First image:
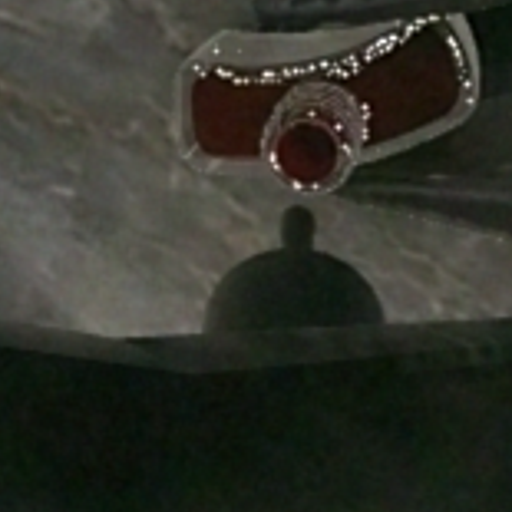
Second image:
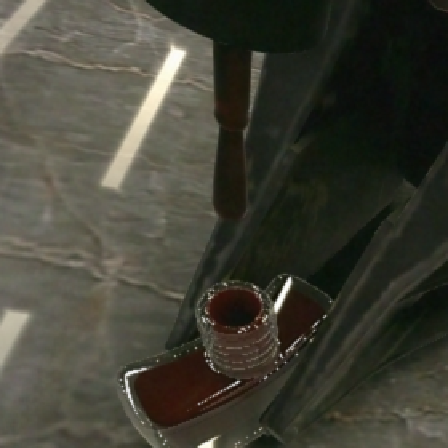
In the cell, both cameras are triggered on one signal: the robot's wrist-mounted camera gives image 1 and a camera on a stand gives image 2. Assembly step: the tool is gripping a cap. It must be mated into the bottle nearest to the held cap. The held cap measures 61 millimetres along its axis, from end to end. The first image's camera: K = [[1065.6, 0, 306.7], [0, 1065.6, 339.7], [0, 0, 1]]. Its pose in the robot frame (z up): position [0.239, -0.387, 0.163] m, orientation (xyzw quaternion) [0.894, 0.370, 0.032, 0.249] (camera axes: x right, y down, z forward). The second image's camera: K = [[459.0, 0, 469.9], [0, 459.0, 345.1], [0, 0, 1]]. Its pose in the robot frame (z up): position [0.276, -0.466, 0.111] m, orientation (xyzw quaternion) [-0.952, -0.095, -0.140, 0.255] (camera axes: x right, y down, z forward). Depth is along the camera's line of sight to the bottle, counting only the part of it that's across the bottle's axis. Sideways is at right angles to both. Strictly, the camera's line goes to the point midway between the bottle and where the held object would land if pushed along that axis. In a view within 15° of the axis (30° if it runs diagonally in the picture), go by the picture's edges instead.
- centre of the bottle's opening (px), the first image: (306, 153)
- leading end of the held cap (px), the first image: (297, 217)
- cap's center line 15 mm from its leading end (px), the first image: (294, 280)
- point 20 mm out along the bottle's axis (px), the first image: (282, 214)
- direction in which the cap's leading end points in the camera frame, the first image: [0.01, -0.48, 0.88]
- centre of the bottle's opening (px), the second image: (235, 307)
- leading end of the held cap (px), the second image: (230, 212)
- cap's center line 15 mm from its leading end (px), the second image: (231, 104)
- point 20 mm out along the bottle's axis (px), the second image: (217, 222)
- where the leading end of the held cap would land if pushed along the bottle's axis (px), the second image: (245, 303)
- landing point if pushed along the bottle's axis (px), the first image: (320, 153)

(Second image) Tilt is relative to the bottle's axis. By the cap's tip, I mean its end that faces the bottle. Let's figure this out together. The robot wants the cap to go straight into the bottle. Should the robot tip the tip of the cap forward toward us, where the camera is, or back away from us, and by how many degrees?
Back away from us, 1.5 degrees.

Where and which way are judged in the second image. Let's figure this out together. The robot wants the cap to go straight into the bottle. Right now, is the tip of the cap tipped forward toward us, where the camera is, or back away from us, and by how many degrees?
Forward toward us, 1.5 degrees.

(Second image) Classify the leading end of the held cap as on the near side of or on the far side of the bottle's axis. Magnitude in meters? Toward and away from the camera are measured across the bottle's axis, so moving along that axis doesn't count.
0.001 m to the far side

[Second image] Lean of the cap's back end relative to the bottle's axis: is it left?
no

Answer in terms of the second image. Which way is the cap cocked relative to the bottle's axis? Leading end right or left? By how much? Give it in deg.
6.8° left

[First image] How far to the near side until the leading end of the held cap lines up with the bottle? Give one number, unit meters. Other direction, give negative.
-0.001
